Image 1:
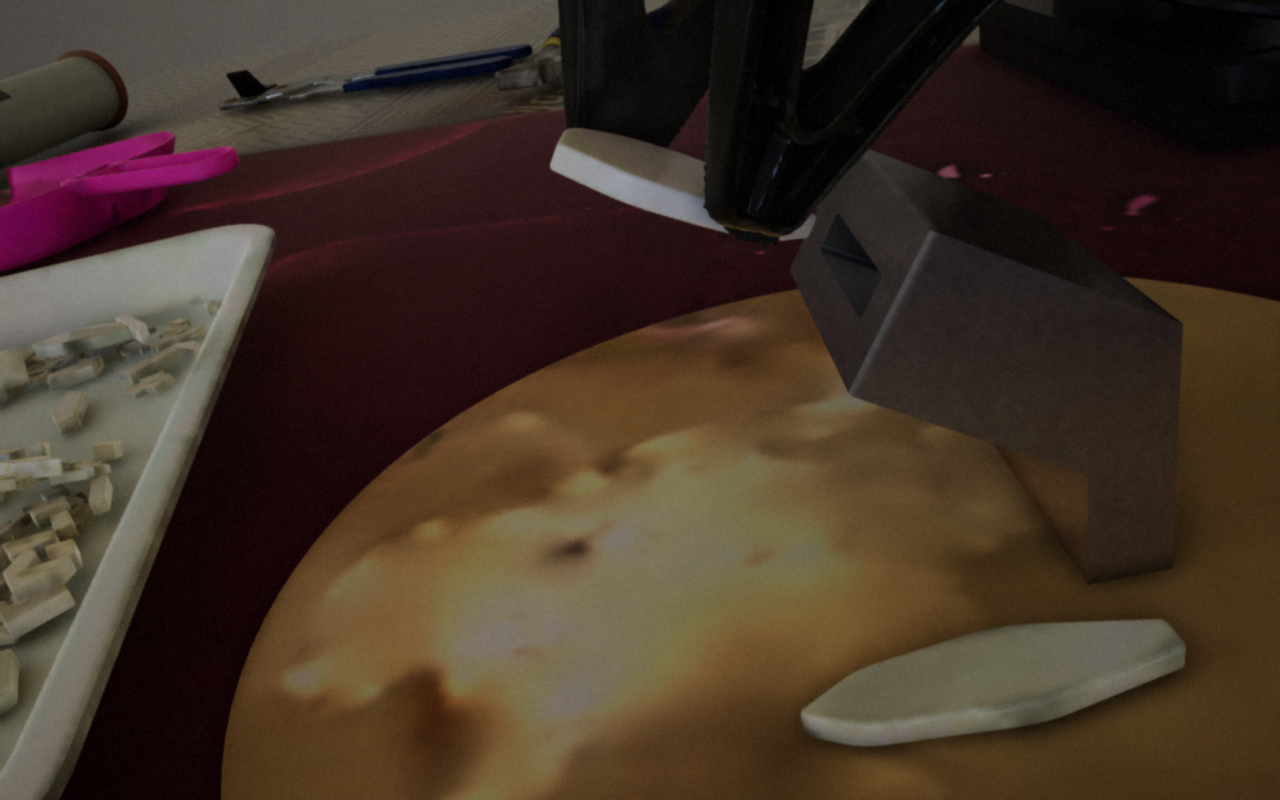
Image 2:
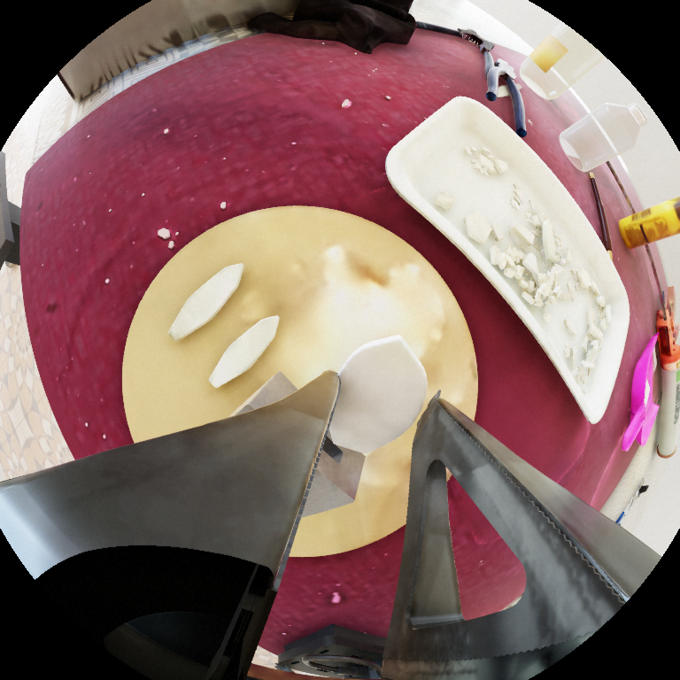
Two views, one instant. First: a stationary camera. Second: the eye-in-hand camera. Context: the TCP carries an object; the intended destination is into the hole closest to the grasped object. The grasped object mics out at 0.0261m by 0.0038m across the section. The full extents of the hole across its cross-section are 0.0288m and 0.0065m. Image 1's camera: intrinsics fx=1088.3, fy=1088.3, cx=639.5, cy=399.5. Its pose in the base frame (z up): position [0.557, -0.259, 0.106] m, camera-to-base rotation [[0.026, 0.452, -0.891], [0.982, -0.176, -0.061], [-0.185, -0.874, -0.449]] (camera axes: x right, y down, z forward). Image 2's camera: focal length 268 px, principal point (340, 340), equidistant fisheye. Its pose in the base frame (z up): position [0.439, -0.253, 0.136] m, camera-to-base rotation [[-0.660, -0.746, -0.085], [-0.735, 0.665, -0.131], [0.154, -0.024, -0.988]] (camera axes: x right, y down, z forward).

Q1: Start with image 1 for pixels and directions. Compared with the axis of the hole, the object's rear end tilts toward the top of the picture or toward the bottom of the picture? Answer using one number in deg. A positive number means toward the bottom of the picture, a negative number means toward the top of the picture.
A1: 4
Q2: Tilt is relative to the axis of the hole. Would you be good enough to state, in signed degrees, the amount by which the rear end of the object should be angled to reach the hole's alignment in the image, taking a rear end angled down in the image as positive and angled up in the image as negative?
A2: -4°
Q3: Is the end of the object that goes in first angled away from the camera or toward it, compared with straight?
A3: away
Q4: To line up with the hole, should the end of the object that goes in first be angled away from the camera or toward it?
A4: toward
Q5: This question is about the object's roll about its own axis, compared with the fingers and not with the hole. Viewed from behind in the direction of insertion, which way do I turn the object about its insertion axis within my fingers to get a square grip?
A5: Anticlockwise
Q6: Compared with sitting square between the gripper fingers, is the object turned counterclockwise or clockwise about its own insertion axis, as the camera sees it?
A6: Clockwise
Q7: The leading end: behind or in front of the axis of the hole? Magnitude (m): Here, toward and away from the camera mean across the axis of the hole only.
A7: behind, 0.0103 m
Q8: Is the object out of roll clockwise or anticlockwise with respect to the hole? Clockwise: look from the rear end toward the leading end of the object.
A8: anticlockwise
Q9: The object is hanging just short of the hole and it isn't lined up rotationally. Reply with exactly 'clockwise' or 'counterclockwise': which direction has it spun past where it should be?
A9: counterclockwise
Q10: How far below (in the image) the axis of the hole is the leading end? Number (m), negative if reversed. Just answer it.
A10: -0.0037
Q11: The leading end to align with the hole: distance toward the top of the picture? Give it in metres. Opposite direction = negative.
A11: -0.0037
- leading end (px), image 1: (792, 214)
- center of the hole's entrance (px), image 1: (847, 262)
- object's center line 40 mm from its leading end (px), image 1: (558, 154)
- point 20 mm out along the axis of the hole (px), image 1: (714, 214)
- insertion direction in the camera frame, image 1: [0.94, 0.30, 0.18]
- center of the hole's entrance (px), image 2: (312, 431)
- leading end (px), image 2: (349, 446)
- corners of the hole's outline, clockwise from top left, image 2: (286, 395), (343, 451), (339, 464), (278, 406)
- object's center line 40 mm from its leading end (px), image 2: (402, 343)
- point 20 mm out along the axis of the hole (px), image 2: (357, 403)
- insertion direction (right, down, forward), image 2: [-0.71, 0.58, 0.40]
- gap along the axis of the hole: 0.0071 m
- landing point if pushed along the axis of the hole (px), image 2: (333, 454)
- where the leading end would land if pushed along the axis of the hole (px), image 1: (836, 230)
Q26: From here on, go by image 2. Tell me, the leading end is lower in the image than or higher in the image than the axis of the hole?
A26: lower
